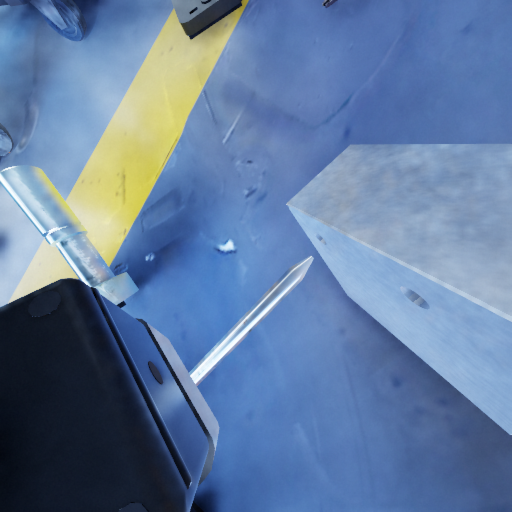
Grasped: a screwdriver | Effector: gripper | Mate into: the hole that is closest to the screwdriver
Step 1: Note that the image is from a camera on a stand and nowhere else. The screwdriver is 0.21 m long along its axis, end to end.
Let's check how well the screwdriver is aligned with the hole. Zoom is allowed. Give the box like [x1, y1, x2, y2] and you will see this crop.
[230, 190, 370, 330]
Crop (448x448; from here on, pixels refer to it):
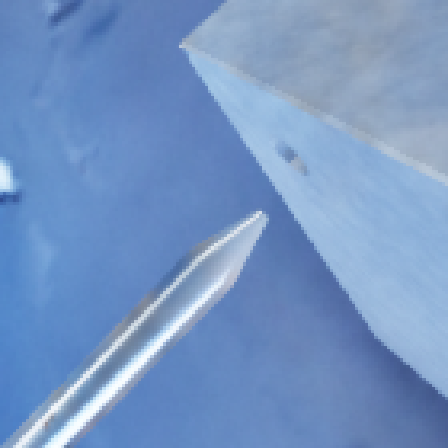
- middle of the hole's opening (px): (287, 154)
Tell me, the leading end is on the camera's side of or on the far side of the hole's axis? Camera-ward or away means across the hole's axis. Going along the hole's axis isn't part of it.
camera's side
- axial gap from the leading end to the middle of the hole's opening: 7.7 mm
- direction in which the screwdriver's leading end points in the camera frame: [0.67, -0.72, -0.16]
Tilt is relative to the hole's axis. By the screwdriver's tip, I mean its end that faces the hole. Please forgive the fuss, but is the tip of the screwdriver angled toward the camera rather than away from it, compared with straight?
Yes
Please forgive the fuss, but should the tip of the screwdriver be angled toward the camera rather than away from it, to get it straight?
No
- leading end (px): (263, 213)
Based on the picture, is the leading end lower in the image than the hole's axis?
yes
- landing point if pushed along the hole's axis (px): (320, 163)
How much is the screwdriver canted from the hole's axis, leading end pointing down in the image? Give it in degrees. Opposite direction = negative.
-4
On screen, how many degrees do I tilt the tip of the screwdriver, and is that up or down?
4°, down
